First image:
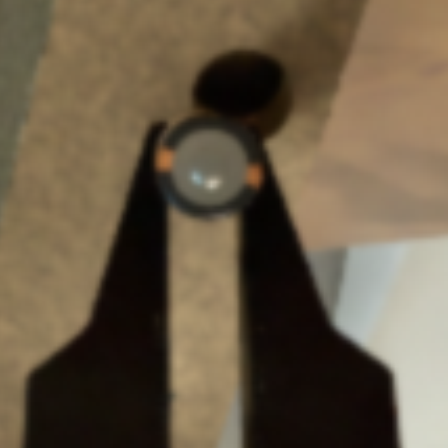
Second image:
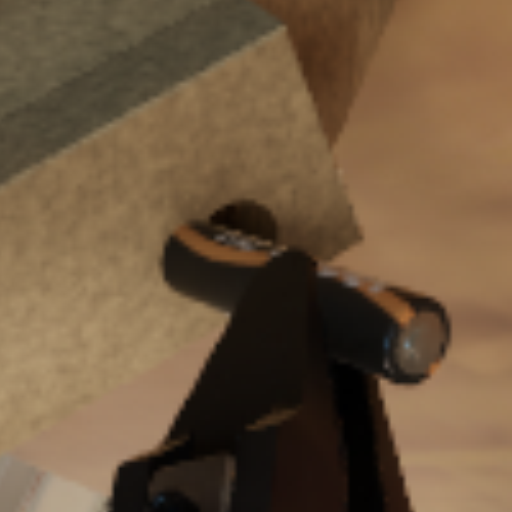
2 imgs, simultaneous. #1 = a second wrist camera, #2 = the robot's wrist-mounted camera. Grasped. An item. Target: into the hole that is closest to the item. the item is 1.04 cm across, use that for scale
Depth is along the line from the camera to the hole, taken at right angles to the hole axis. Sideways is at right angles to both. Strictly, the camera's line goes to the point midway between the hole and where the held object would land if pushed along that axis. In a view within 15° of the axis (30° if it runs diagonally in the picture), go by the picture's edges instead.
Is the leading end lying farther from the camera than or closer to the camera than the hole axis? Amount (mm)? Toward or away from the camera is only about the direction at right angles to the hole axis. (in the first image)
5 mm farther
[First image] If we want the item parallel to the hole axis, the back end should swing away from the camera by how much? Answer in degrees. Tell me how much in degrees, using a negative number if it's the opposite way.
17.5
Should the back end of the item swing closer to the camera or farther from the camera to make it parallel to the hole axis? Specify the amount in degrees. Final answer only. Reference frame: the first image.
17.5 deg farther
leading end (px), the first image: (195, 150)
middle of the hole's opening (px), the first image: (242, 98)
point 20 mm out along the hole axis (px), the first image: (256, 152)
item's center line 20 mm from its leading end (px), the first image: (201, 157)
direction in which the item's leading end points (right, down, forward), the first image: [-0.01, -0.06, 1.00]
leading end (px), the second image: (189, 256)
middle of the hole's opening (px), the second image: (236, 243)
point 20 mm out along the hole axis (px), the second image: (302, 314)
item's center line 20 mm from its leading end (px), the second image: (284, 293)
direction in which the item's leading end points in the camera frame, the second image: [-0.58, -0.14, 0.80]
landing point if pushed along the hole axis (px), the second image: (180, 246)
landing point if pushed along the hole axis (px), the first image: (194, 142)
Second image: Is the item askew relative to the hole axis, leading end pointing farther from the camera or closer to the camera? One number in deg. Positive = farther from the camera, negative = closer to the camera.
1.5
